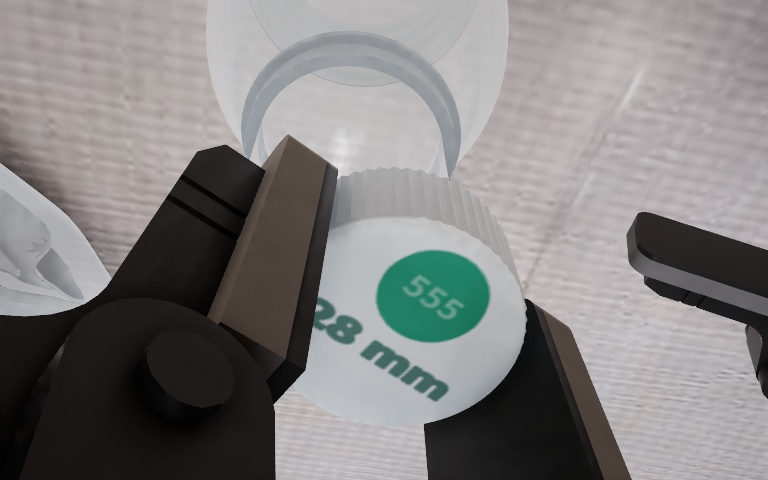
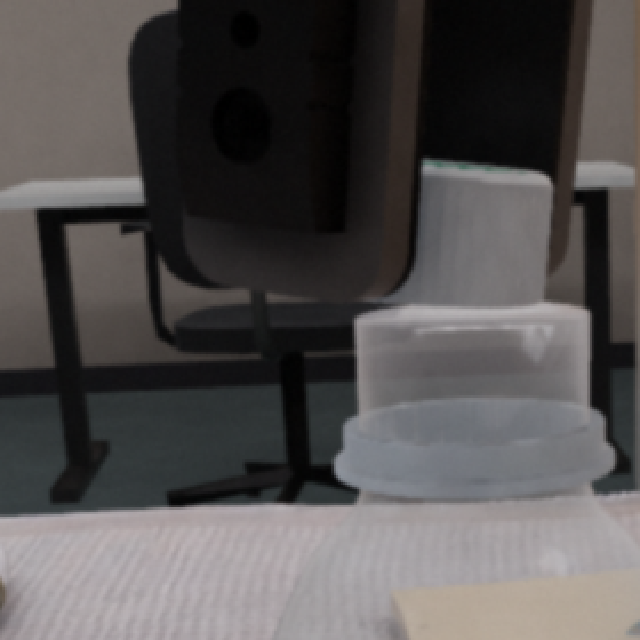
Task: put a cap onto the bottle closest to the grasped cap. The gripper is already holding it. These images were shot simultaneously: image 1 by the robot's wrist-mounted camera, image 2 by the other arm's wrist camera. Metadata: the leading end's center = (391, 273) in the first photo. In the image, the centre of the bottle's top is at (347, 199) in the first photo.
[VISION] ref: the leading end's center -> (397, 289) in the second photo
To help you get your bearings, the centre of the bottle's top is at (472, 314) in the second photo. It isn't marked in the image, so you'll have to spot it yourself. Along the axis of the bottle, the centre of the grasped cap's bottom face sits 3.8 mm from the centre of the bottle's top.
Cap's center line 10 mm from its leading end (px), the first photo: (391, 321)
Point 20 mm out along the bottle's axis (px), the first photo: (335, 309)
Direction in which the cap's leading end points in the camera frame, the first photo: [0.01, -0.51, 0.86]
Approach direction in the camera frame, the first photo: [0.01, -0.61, 0.79]
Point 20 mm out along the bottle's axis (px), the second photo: (464, 123)
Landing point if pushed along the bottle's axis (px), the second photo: (399, 326)
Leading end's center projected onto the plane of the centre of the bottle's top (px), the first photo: (391, 255)
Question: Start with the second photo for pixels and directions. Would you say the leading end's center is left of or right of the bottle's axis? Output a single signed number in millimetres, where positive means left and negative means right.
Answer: 7.9
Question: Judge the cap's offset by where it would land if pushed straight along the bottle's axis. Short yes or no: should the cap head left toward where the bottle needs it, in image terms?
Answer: No
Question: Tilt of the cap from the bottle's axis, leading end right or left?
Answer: Left
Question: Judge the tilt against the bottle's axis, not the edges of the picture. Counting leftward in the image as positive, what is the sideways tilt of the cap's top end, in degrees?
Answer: -7°
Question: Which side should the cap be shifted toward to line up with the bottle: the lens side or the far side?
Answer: the far side
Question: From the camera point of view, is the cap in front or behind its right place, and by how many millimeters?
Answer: In front, 7.1 mm
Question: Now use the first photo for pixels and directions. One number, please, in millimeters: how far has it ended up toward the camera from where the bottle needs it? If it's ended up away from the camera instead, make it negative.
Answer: -8.7 mm
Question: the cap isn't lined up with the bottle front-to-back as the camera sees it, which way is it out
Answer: back, away from the camera
